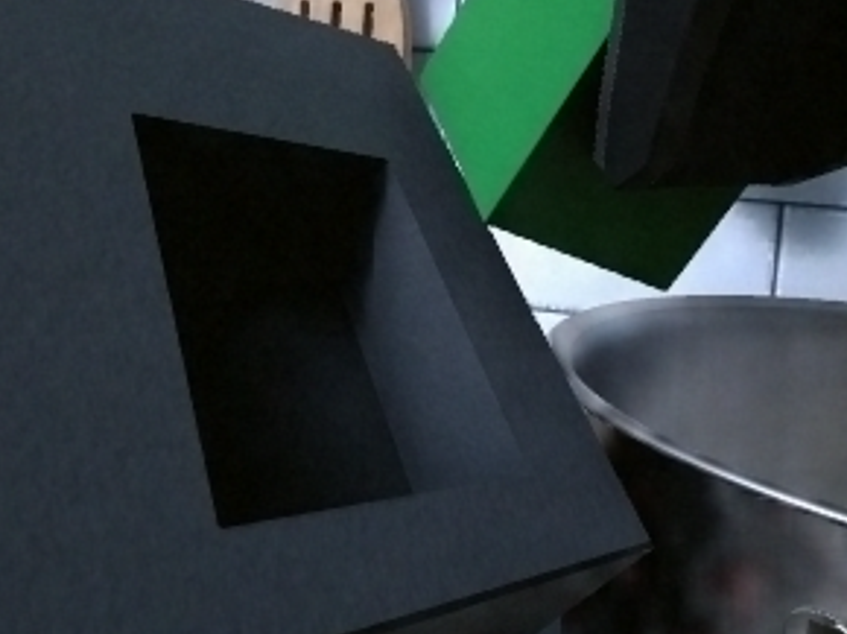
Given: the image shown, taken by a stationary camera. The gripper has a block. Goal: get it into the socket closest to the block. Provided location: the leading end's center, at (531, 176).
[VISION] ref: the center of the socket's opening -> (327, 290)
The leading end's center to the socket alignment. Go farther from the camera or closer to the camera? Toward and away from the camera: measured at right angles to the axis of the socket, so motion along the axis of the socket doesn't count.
Closer

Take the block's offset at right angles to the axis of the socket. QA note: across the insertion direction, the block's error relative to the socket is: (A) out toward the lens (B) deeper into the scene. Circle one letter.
B

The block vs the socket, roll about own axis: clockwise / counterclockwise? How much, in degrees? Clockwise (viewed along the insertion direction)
18.2° clockwise

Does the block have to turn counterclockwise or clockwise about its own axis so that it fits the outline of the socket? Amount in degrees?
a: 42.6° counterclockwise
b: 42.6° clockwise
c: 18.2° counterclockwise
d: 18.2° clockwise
c

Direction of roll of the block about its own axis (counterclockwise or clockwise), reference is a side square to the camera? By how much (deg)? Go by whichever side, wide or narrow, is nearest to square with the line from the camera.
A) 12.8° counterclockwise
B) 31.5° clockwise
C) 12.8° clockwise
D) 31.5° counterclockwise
D

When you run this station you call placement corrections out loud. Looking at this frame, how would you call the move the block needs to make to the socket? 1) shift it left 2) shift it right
1

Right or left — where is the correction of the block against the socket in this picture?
Left

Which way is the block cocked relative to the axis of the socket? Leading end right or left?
Right

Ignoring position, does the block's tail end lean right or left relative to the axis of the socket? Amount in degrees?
6.6° left

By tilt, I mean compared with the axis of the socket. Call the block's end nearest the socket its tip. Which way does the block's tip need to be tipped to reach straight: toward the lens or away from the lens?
Away from the lens, by 9.1°.

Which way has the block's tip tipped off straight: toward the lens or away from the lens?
Toward the lens, by 9.1°.

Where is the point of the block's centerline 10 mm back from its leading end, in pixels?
(573, 112)

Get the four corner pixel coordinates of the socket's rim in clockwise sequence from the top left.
(130, 112), (388, 159), (530, 474), (218, 528)

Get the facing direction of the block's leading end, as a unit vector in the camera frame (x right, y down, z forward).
[-0.52, 0.80, 0.29]

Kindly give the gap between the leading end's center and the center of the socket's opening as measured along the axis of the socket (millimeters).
7.3

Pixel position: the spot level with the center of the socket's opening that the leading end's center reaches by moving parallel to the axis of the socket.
(499, 213)

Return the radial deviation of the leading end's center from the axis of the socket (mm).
34.1
